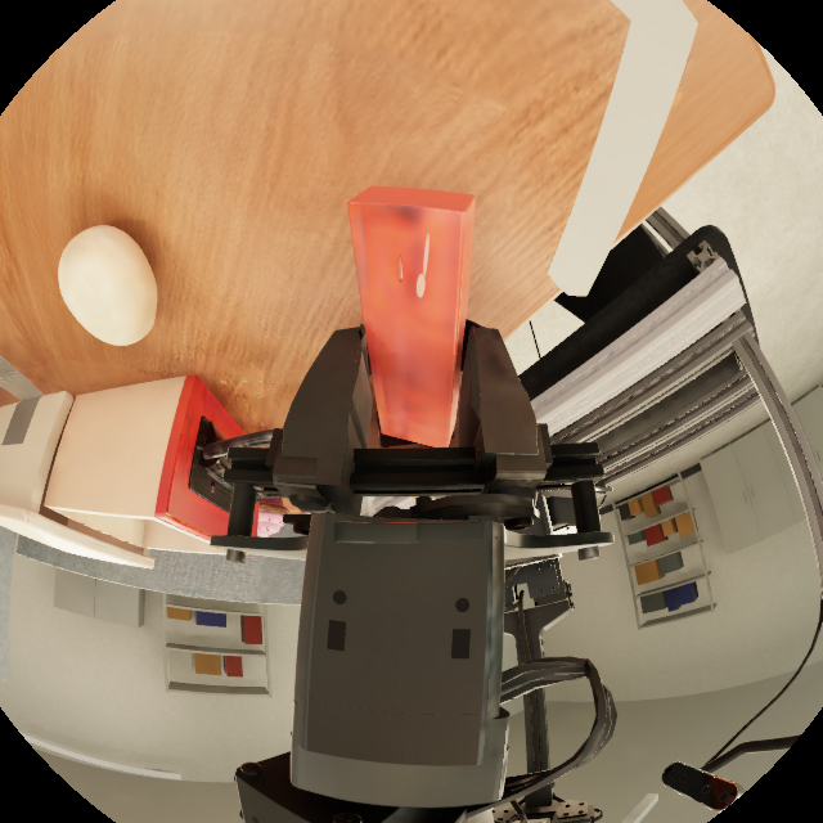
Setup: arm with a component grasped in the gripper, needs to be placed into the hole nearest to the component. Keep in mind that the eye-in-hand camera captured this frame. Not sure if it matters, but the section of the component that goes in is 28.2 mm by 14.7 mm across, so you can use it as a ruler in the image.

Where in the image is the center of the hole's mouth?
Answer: x=414, y=424
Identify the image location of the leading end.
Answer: x=418, y=428
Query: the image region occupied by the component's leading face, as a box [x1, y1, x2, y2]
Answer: [380, 407, 455, 452]
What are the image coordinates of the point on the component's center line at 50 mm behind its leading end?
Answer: x=420, y=334
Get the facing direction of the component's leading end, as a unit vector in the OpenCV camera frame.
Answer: [0.01, 0.61, 0.80]
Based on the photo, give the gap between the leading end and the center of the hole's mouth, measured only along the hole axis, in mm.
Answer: 1.4 mm
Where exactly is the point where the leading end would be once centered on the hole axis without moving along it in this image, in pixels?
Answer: x=414, y=423
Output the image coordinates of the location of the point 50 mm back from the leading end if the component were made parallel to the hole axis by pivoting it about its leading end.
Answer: x=421, y=347
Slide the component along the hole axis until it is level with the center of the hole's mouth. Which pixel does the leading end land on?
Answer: x=418, y=430
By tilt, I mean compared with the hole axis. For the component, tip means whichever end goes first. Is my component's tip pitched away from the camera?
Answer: No.
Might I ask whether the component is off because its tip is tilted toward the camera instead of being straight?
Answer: Yes
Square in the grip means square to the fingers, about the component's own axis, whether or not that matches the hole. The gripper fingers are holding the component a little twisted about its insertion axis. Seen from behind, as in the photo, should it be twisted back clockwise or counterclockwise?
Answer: Counterclockwise
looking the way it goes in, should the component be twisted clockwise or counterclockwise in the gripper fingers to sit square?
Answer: counterclockwise
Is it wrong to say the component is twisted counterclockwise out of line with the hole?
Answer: Yes
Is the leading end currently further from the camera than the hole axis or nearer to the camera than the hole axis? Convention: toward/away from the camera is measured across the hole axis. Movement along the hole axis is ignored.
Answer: nearer
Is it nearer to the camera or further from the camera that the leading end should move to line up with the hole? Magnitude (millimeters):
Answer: further, 2.7 mm
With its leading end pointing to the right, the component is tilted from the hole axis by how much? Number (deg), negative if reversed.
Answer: 0
